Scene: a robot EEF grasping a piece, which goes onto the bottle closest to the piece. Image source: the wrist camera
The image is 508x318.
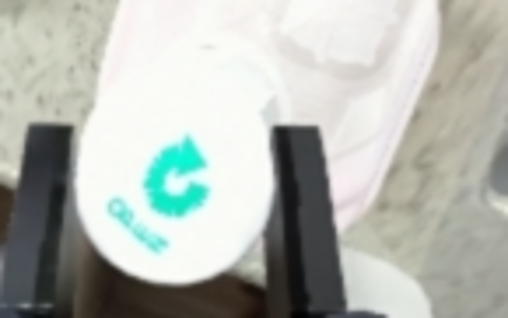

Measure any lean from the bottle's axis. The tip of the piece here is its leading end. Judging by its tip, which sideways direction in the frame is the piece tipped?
Left
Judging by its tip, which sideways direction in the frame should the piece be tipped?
Right
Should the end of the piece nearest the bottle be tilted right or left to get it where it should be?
right
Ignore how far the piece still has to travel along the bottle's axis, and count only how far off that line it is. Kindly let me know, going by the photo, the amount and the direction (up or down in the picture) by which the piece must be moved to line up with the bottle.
Up, 2.6 mm
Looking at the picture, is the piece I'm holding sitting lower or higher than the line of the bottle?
lower
